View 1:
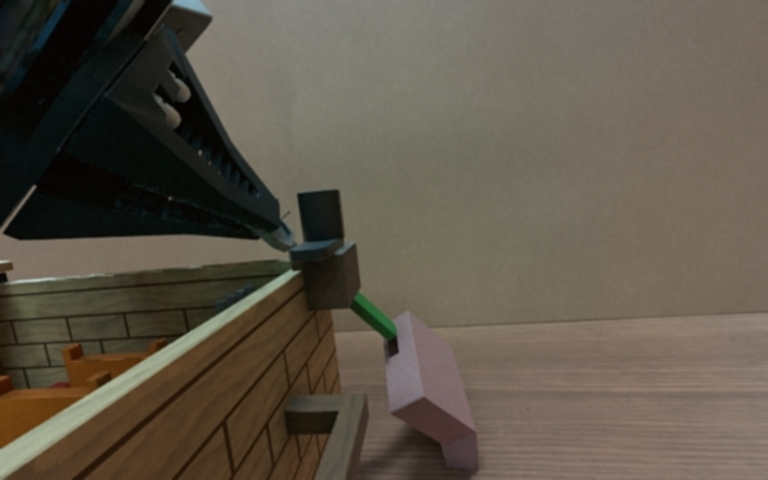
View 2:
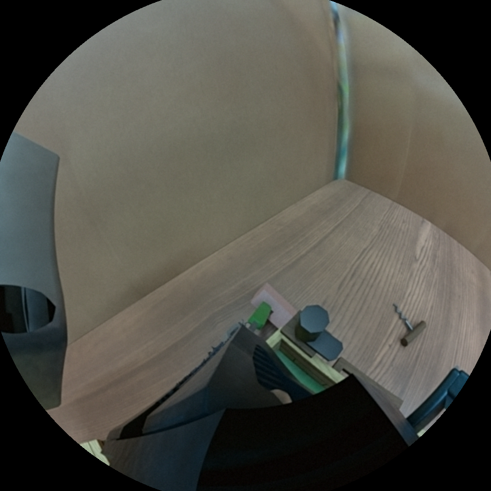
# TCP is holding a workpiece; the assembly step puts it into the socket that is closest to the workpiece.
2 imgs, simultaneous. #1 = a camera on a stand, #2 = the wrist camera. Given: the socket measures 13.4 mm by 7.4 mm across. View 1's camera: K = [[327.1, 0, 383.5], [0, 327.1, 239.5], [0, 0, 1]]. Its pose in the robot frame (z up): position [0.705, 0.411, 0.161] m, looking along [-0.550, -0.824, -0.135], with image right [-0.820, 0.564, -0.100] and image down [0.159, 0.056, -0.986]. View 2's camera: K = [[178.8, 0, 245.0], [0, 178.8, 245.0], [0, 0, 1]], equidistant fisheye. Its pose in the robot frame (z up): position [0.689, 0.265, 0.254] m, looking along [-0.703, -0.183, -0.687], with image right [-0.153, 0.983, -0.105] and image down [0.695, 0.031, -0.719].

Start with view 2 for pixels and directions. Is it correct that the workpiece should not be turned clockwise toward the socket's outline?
No
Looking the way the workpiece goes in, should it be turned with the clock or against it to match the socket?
With it
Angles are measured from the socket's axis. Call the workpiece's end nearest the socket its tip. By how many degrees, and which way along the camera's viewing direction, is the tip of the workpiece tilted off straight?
3° away from the camera
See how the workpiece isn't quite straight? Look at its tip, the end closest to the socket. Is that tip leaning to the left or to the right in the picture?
Right
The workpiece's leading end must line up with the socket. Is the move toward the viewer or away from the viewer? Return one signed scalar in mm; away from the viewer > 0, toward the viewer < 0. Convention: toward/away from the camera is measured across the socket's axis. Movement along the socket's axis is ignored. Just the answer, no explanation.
+5.7
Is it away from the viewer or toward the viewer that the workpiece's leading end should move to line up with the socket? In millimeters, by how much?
5.7 mm away
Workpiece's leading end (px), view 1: (393, 333)
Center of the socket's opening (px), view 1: (393, 345)
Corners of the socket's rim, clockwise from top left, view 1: (387, 339), (396, 334), (399, 352), (389, 358)
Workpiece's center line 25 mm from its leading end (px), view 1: (365, 309)
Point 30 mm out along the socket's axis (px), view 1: (359, 320)
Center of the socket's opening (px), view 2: (267, 310)
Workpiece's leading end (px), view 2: (266, 305)
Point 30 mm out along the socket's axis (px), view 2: (265, 319)
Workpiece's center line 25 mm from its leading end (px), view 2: (262, 311)
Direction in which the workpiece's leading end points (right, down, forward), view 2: [0.24, 0.11, 0.96]
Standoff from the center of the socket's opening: 3.7 mm
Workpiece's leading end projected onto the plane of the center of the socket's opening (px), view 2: (266, 305)
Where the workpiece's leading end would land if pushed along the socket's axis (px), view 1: (396, 336)
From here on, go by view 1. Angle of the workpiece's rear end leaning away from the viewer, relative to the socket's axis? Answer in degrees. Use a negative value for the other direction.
+4
